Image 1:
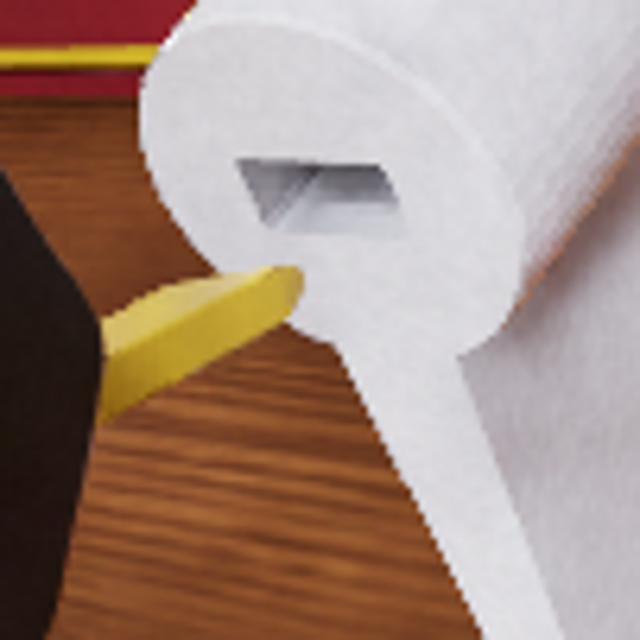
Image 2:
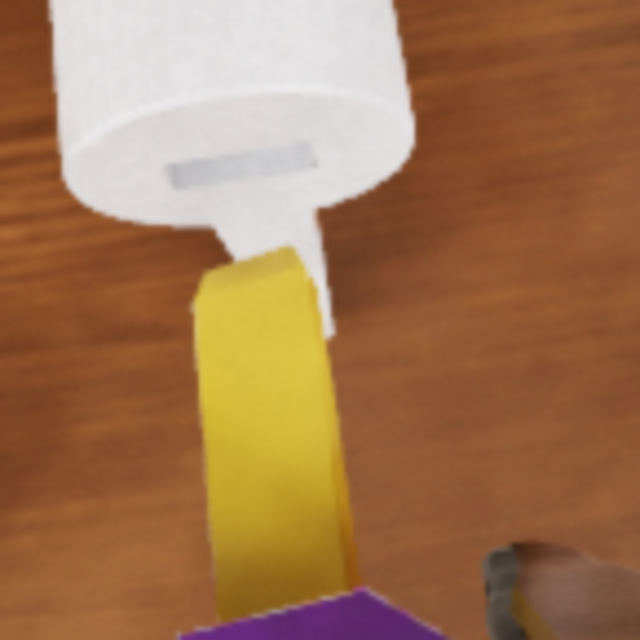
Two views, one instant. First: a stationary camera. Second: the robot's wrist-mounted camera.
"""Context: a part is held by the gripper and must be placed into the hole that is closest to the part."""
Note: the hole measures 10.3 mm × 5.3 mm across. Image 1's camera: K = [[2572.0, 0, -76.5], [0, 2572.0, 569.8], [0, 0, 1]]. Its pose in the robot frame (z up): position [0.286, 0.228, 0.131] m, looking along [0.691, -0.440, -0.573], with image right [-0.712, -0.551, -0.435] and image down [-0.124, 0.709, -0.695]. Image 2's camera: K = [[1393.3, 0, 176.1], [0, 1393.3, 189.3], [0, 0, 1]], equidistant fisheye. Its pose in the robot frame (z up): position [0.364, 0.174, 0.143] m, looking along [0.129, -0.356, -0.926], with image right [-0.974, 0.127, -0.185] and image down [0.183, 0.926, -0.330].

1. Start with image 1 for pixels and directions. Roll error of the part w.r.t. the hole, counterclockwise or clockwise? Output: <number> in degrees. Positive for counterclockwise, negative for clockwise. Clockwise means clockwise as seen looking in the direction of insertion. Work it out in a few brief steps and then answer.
Across its leading end, its midline runs from [254, 265] to [266, 303]
Matched to the hole, that would run from [257, 264] to [263, 303]
So it's rolled about 12° counterclockwise
Answer: 12

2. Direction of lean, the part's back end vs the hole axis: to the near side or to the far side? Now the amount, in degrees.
Near side, 17°

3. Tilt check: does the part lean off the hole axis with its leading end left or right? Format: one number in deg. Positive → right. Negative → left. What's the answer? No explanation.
15

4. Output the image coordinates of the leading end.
[260, 284]

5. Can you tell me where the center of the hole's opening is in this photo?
[322, 199]

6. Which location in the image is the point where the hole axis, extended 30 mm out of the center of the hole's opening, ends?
[20, 581]

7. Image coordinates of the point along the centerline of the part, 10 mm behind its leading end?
[147, 345]

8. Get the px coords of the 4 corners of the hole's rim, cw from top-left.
[232, 157], [383, 164], [415, 241], [266, 231]

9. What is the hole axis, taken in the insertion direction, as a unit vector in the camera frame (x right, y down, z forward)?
[0.57, -0.70, 0.42]

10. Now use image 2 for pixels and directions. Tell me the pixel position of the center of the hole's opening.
[240, 166]

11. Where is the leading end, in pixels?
[251, 261]

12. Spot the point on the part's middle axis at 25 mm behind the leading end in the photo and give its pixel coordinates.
[288, 594]

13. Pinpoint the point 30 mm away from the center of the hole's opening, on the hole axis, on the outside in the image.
[290, 605]

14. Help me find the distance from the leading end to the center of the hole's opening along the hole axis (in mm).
6.8 mm

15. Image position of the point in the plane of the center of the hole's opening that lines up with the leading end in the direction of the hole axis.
[240, 168]

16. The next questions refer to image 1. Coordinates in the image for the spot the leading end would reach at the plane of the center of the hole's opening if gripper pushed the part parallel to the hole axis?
[324, 203]
